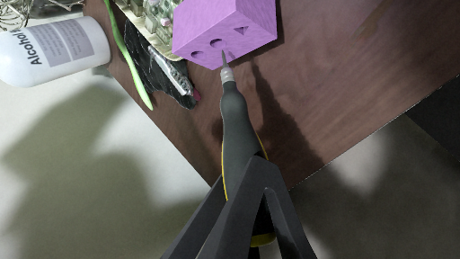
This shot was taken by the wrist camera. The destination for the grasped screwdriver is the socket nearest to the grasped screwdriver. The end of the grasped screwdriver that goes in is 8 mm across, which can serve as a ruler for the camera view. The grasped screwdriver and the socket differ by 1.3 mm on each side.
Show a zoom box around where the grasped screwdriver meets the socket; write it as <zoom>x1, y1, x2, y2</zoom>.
<zoom>170, 10, 270, 110</zoom>
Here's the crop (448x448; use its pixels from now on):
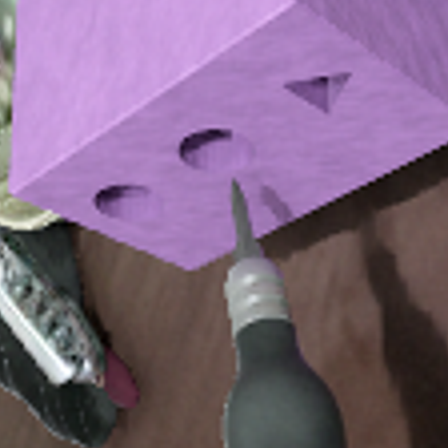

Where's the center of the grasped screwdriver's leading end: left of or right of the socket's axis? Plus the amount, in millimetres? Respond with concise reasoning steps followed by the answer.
Leading end at (234, 180), socket at (216, 151)
Gap along the axis ≈ 4.6 mm
Pushed straight in, it lands at (234, 149)
Its miss has a component of 17.4 px right
Scale that way ≈ 7.33 px/mm
Offset = 17.4 / 7.33 = 2.4 mm
So: right, 2.4 mm

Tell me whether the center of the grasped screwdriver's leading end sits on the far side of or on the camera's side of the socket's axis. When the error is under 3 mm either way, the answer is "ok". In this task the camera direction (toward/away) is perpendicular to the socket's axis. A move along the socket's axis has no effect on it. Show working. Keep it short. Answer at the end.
Leading end at (234, 180), socket at (216, 151)
Gap along the axis ≈ 4.6 mm
Pushed straight in, it lands at (234, 149)
Its miss has a component of 2.8 px towards the camera
Scale that way ≈ 4.1 px/mm
Offset = 2.8 / 4.1 = 0.7 mm
So: ok

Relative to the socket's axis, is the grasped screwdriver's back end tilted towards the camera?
yes

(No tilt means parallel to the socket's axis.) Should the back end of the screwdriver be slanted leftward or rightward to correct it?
It should be slanted leftward.

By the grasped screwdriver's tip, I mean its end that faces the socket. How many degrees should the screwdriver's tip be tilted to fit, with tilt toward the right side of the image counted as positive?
9°

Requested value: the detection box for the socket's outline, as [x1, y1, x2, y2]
[177, 129, 255, 172]

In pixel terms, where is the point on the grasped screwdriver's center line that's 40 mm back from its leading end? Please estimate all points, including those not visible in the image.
(285, 440)

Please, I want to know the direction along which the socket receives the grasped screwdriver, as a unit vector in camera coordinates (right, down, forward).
[-0.01, -0.97, 0.23]

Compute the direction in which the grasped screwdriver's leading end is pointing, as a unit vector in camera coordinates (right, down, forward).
[-0.17, -0.90, 0.39]

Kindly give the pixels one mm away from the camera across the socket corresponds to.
4.1
